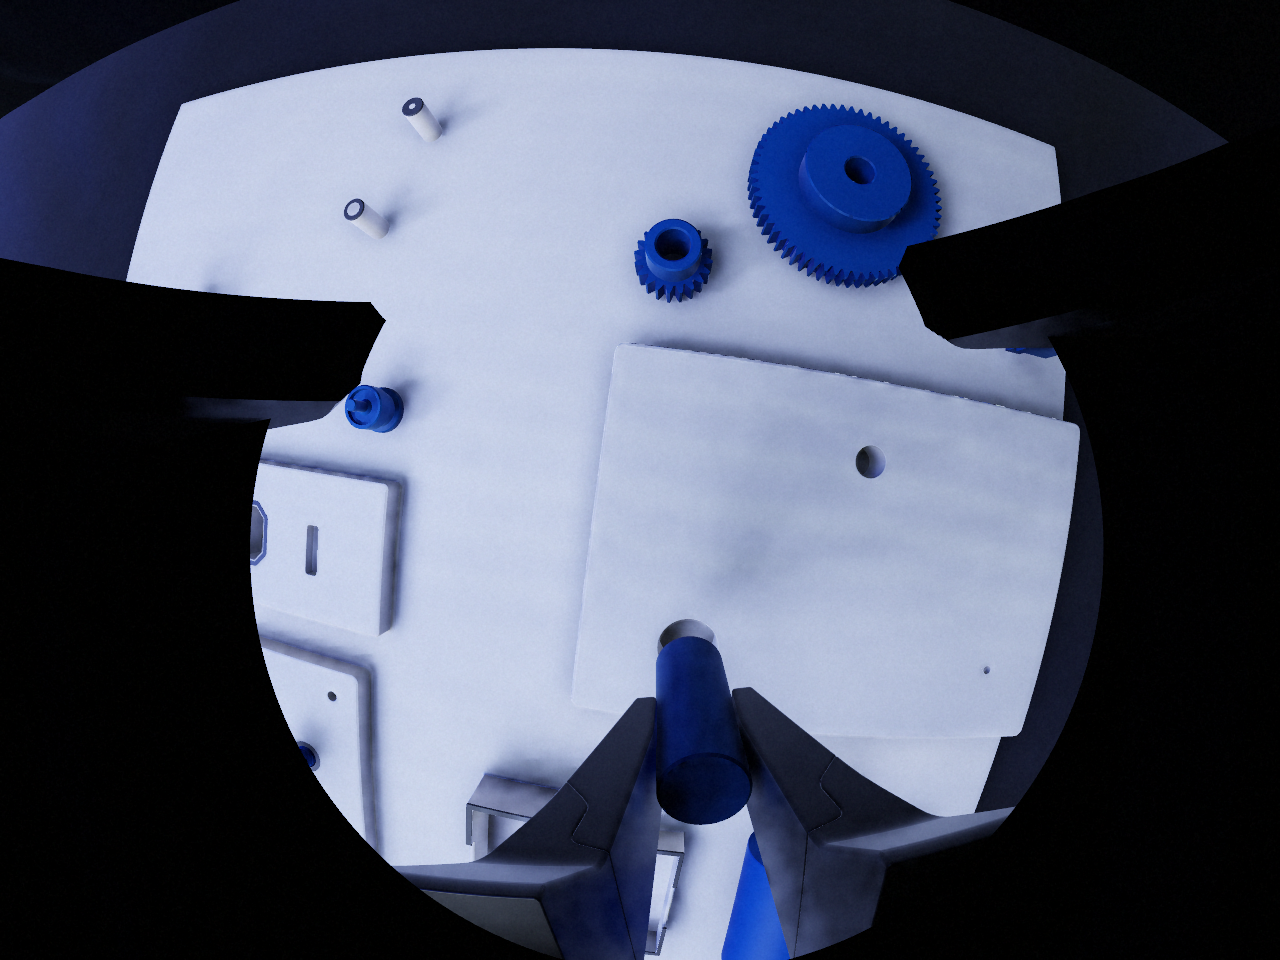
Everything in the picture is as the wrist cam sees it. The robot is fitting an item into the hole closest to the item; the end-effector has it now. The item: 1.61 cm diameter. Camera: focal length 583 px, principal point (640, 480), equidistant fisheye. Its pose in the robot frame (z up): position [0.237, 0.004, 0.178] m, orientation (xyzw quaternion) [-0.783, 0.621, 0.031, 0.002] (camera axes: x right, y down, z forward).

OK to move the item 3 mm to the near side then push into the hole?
Not yet. That move goes the wrong way. Tilt the item's back end 6° to the near side, pivoting on its leading end. Shift the item 3 mm to the far side. Then guide it straight in.
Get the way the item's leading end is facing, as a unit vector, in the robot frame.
[0.10, 0.05, -0.99]
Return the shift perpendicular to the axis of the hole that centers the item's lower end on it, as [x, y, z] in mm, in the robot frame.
[-2.9, -1.1, 0.0]
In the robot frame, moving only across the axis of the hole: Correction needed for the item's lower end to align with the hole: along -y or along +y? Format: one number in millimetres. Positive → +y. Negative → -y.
-1
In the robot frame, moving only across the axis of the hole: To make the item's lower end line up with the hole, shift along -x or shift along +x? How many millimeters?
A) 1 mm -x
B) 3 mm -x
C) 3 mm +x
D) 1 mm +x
B
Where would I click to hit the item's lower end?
(689, 665)
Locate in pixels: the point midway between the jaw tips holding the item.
(689, 714)
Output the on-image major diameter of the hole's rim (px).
60 px
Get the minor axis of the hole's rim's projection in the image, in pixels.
56 px
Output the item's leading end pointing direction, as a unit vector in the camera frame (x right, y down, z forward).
[0.02, -0.14, 0.99]
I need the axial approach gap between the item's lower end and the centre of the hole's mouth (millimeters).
23 mm
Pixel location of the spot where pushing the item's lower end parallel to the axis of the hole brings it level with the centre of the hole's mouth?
(686, 637)
